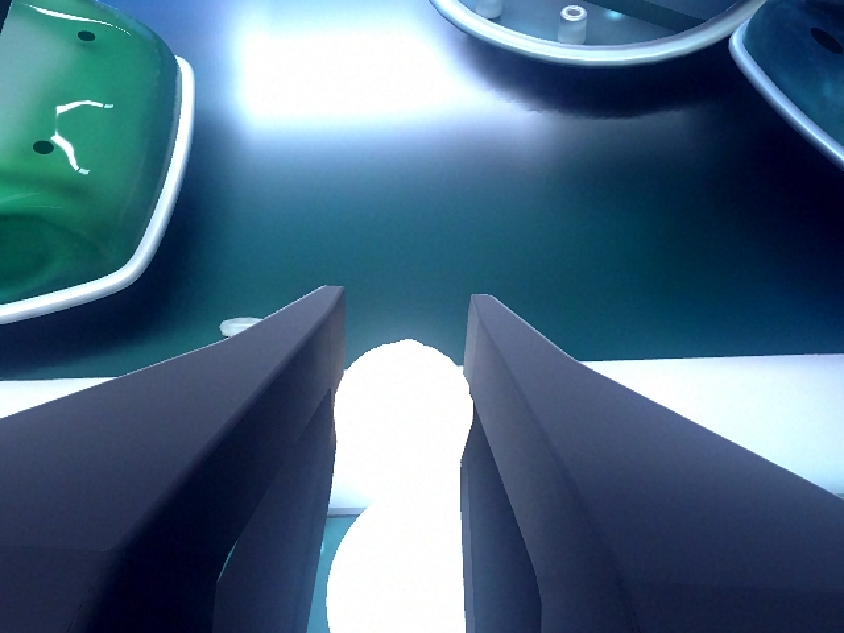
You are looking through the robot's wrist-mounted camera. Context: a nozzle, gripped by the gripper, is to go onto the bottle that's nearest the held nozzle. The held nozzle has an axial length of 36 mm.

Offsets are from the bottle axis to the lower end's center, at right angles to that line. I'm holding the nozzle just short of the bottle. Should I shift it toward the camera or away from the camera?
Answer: I should shift it toward the camera.
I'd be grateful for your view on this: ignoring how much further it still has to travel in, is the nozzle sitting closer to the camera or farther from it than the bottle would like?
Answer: farther
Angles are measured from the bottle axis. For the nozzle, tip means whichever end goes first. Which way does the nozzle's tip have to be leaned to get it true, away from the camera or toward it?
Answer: Toward
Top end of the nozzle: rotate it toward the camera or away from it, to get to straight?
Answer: Away
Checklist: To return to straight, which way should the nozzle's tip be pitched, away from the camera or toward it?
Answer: The tip should be pitched 17° toward the camera.
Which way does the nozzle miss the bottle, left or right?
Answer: left
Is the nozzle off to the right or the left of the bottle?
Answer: It's off to the left.
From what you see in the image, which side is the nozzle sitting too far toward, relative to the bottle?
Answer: The left
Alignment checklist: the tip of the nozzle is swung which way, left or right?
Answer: left
